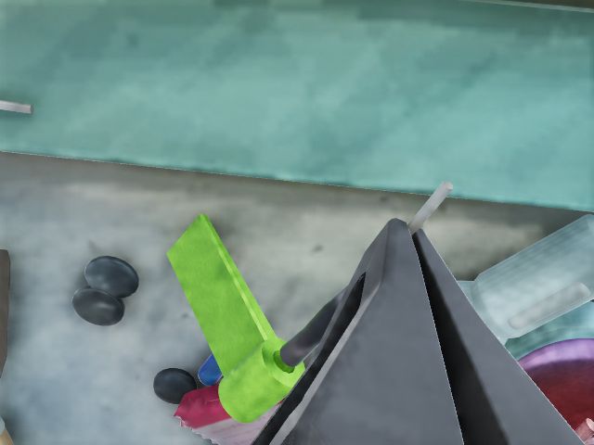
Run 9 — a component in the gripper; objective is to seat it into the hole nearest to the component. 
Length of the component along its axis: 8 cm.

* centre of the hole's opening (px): (284, 361)
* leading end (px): (290, 355)
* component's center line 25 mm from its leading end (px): (333, 319)
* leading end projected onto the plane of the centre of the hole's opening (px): (272, 370)
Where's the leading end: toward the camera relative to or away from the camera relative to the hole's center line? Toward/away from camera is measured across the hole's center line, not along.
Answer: toward
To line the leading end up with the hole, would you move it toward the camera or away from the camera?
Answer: away
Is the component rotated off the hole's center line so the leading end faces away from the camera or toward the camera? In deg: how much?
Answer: away, 15°
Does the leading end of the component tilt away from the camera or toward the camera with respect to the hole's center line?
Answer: away
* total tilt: 15°
